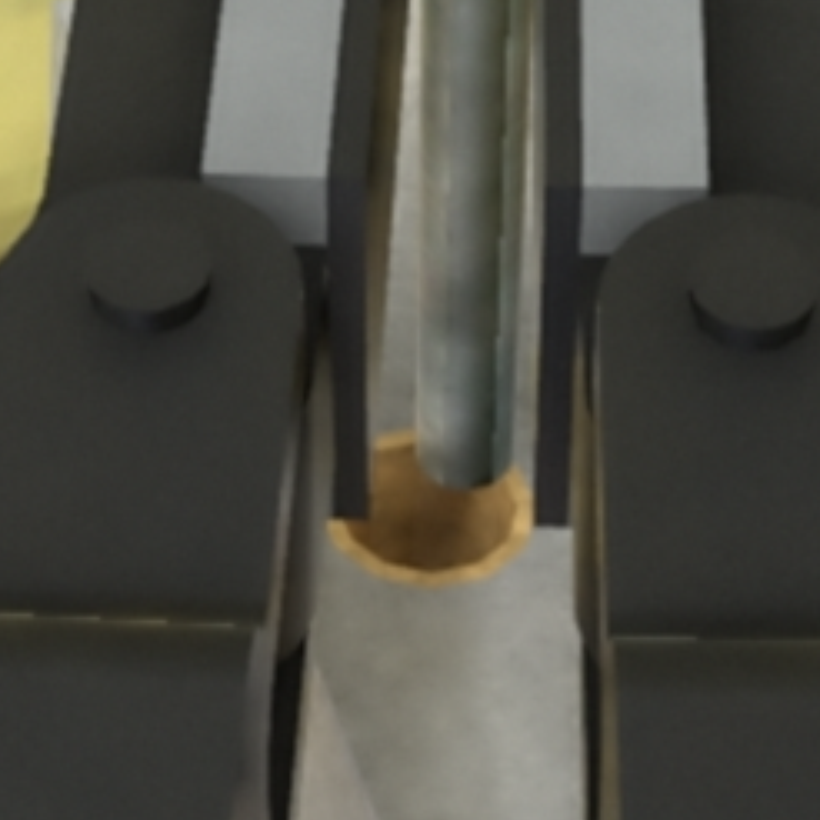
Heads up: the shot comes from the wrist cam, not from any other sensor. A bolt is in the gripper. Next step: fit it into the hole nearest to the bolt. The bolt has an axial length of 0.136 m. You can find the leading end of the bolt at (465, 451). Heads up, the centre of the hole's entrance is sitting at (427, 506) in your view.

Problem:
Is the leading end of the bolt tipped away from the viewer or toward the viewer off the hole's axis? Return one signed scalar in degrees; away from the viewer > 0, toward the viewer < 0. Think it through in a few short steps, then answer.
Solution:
If it were straight, the bolt would be seen about 44° from end-on
It's seen about 39° from end-on
Its rear end leans 44 - 39 = 5° toward the viewer, so its leading end points away from the viewer
=> 5
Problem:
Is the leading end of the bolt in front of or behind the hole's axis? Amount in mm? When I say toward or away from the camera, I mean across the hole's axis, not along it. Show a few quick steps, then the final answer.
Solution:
Leading end at (465, 451), hole at (427, 506)
Gap along the axis ≈ 3.0 mm
Pushed straight in, it lands at (461, 488)
Its miss has a component of 21.9 px away from the viewer
Scale that way ≈ 12.48 px/mm
Offset = 21.9 / 12.48 = 1.8 mm
=> 1.8 mm behind
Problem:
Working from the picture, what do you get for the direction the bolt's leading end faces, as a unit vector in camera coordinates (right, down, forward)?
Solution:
[-0.01, 0.67, 0.74]
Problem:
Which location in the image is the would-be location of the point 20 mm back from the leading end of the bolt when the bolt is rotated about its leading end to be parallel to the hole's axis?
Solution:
(496, 196)
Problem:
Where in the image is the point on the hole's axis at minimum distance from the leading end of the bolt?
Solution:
(431, 469)
